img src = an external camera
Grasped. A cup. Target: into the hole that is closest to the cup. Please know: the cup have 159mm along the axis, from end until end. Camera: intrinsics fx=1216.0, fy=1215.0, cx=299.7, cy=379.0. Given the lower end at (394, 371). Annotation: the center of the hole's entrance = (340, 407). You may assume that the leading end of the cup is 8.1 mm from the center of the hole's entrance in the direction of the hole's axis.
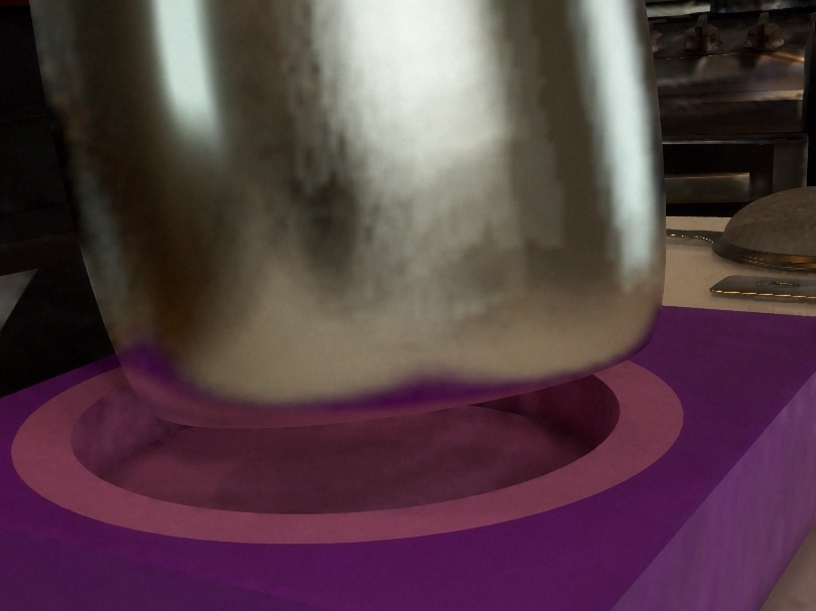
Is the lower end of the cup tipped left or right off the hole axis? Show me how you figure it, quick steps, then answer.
Lower end at (394, 371)
50 mm back along its center line: (346, 40)
If it were straight, that would be at (375, 35)
The difference has a component of 29.2 px left
At about 6.93 px/mm, that's 29.2 / 6.93 = 4.2 mm
Its back end leans asin(4.2 / 50) = 5° that way, so its lower end points right
Final answer: right
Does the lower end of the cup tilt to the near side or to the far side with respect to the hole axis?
near side
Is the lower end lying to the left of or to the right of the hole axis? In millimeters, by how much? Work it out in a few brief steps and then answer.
Lower end at (394, 371), hole at (340, 407)
Gap along the axis ≈ 8.1 mm
Pushed straight in, it lands at (397, 421)
Its miss has a component of 55.5 px right
Scale that way ≈ 6.29 px/mm
Offset = 55.5 / 6.29 = 8.8 mm
Final answer: right, 8.8 mm
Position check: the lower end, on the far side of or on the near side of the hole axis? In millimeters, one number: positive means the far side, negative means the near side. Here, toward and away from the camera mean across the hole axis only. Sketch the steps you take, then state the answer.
Lower end at (394, 371), hole at (340, 407)
Gap along the axis ≈ 8.1 mm
Pushed straight in, it lands at (397, 421)
Its miss has a component of 17.5 px to the near side
Scale that way ≈ 2.02 px/mm
Offset = 17.5 / 2.02 = 8.7 mm
Final answer: -8.7
